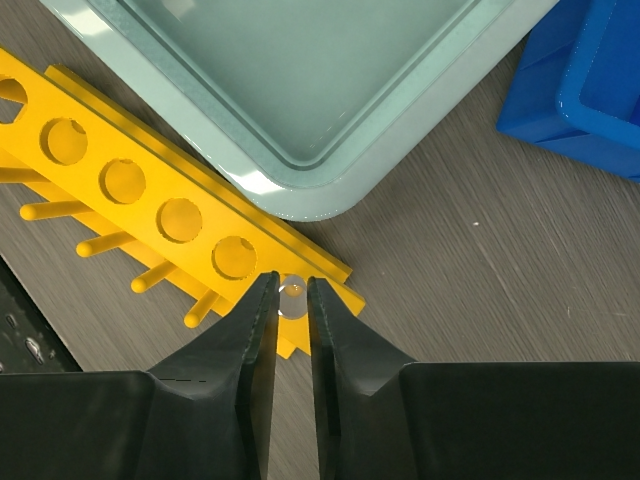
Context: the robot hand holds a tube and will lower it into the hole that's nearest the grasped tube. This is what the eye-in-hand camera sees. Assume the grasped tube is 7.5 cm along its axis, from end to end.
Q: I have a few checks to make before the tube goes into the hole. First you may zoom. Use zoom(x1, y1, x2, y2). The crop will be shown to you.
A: zoom(210, 220, 330, 340)
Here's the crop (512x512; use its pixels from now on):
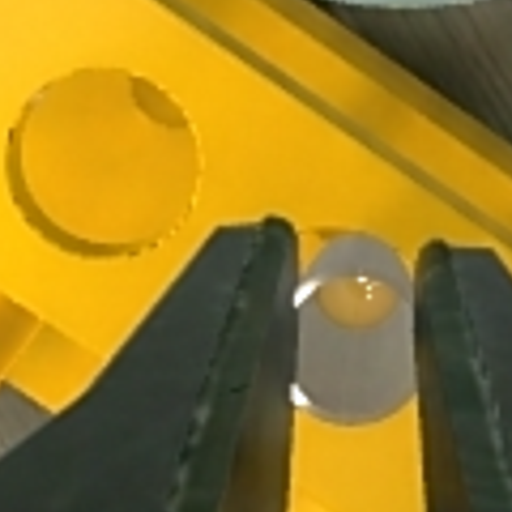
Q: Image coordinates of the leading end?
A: (358, 282)
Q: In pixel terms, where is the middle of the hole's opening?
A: (332, 320)
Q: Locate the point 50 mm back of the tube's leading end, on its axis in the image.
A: (354, 318)
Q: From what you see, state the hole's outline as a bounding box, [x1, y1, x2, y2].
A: [238, 229, 425, 411]
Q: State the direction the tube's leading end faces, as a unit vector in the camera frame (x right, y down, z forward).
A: [-0.05, 0.04, 1.00]
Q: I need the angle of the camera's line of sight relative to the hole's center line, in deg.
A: 14°
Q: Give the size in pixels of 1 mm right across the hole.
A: 8.6
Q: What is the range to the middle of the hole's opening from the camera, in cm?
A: 22.6 cm
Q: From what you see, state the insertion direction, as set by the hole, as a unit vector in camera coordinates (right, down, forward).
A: [-0.04, -0.13, 0.99]
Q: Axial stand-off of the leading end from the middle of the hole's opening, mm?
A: Unclear from nearly end-on: about 0 to 14 mm. A side view would help.
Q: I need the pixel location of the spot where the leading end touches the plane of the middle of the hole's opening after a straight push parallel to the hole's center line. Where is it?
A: (358, 275)
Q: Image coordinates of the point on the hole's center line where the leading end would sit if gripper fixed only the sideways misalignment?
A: (331, 328)
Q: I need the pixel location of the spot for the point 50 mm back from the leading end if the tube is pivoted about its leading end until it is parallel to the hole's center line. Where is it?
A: (348, 412)
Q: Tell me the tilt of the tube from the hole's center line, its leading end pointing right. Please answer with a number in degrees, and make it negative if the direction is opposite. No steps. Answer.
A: -1
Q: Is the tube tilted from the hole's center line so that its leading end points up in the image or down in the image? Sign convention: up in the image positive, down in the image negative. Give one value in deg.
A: -10
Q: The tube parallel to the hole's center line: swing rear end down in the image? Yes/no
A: Yes
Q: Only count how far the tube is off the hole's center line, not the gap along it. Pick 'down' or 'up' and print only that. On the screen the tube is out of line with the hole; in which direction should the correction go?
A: down
